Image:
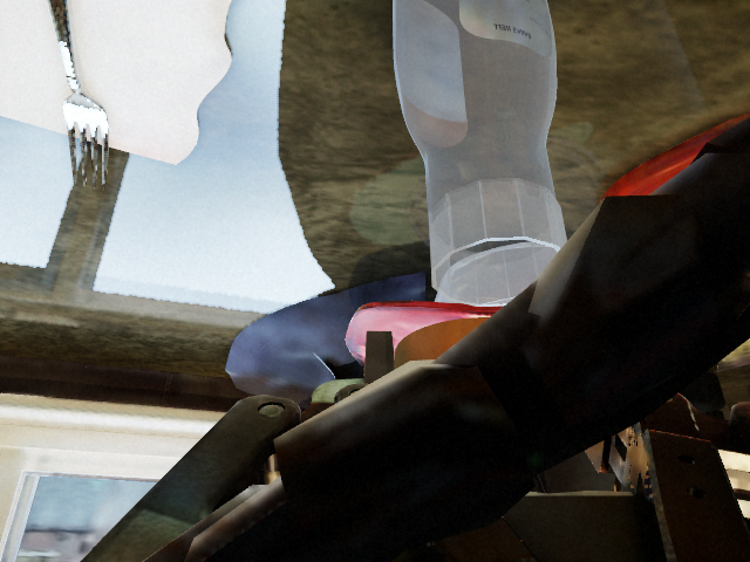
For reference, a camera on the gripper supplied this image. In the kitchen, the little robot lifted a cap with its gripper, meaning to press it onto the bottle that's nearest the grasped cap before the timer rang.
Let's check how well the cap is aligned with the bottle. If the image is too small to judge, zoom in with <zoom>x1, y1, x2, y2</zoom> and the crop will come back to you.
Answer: <zoom>320, 120, 650, 450</zoom>
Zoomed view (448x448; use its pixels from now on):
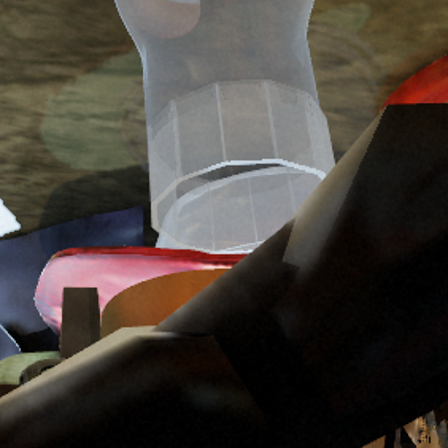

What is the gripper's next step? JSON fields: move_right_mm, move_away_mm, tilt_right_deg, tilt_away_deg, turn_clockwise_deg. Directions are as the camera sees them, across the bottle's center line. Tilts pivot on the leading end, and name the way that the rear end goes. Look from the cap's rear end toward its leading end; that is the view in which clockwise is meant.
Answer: {"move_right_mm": 9.7, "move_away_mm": -4.3, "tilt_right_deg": 0, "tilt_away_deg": 0, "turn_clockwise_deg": 0}

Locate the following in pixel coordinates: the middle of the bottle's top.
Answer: (243, 210)

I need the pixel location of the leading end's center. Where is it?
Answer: (208, 315)

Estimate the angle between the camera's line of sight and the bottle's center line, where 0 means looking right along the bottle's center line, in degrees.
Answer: 60°

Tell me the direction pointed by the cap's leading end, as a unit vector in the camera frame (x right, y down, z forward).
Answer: [0.01, -0.87, 0.50]

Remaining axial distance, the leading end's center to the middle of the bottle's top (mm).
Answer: 22.1 mm

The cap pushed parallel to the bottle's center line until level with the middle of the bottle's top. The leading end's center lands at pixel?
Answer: (200, 224)
